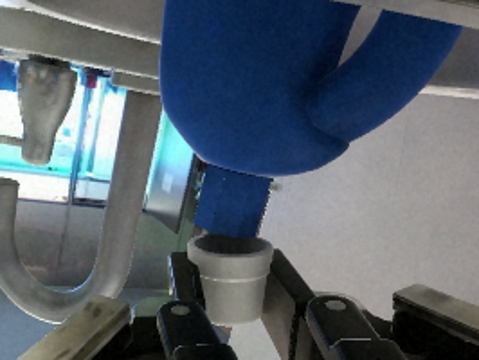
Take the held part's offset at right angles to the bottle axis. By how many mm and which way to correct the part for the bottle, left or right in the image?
3 mm left
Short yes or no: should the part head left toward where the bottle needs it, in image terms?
Yes
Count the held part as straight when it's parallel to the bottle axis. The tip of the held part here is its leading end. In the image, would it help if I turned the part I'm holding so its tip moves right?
Yes
